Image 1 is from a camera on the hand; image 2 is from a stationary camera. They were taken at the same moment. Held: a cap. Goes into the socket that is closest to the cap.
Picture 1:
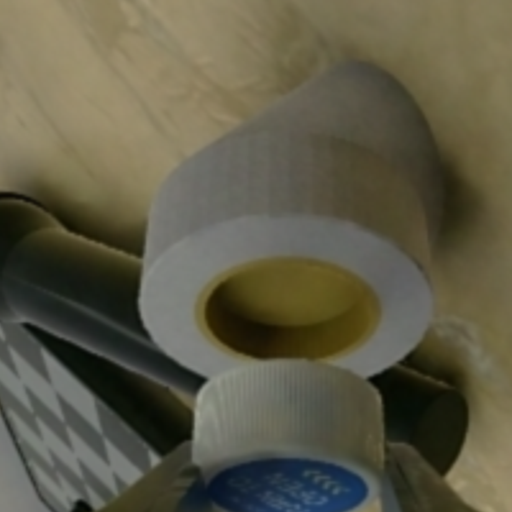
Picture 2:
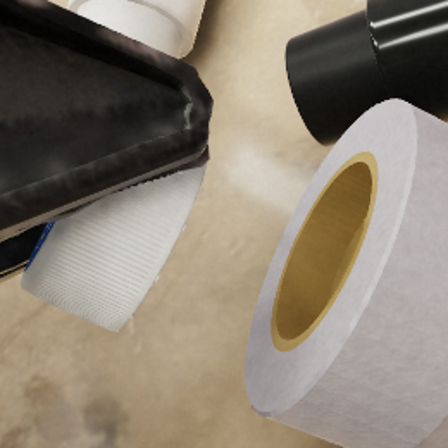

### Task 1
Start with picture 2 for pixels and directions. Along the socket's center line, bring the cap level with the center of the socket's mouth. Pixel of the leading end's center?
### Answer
(304, 300)

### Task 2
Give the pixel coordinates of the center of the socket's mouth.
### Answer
(322, 248)

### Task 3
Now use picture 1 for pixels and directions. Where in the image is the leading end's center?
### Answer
(289, 405)

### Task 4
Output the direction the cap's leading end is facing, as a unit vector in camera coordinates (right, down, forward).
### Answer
[-0.01, -0.85, 0.53]

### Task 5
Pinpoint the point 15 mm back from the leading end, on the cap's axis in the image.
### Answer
(288, 490)

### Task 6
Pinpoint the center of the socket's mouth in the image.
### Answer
(288, 317)

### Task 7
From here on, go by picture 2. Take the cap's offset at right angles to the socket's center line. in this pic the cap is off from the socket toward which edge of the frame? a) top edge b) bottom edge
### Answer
b

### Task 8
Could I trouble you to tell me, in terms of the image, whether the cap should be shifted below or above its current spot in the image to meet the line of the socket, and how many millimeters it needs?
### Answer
Above, 8.6 mm

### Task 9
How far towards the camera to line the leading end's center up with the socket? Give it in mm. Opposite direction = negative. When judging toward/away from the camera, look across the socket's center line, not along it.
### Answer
-2.8

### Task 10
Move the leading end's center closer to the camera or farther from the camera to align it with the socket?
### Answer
Farther

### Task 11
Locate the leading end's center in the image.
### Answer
(161, 238)

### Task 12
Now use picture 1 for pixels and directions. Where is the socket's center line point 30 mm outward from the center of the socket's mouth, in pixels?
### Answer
(288, 460)

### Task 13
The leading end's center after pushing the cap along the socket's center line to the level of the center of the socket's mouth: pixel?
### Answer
(289, 287)

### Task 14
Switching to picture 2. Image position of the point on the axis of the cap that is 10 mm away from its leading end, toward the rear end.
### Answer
(100, 209)

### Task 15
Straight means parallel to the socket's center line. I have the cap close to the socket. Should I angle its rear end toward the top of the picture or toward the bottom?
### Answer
Bottom

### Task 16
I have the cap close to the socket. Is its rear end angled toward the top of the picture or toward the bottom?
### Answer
Top
